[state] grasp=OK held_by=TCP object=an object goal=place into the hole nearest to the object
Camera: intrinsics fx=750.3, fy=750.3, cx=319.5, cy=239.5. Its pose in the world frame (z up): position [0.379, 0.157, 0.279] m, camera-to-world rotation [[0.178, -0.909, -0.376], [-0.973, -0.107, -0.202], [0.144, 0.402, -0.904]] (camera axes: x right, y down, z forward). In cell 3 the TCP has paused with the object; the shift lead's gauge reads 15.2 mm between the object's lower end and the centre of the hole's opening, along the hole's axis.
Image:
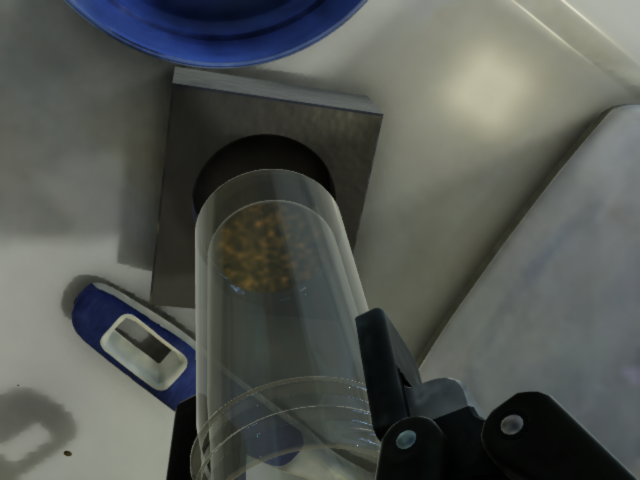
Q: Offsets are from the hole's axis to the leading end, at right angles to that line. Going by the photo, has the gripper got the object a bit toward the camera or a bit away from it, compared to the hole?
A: A bit away from the camera, 2.5 mm.
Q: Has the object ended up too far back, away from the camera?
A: Yes
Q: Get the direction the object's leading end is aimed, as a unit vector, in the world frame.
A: [0.19, 0.03, -0.98]
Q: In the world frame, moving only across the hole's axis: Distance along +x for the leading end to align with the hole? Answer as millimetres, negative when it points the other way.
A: 2.5
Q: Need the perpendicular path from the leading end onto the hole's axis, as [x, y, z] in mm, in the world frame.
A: [2.5, 0.5, 0.0]
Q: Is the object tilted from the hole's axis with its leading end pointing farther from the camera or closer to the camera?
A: Closer
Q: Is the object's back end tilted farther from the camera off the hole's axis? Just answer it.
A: Yes
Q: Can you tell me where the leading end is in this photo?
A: x=268, y=229
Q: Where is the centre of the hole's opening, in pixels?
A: x=264, y=204
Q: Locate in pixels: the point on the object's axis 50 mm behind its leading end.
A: x=285, y=338
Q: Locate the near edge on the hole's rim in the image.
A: x=250, y=135
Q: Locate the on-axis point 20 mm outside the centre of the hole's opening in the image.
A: x=269, y=227
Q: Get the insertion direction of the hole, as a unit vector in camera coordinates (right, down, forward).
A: [-0.14, -0.40, 0.90]
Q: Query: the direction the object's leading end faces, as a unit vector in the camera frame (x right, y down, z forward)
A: [-0.14, -0.57, 0.81]
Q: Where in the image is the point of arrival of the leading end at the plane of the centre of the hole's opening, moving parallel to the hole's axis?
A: x=265, y=211
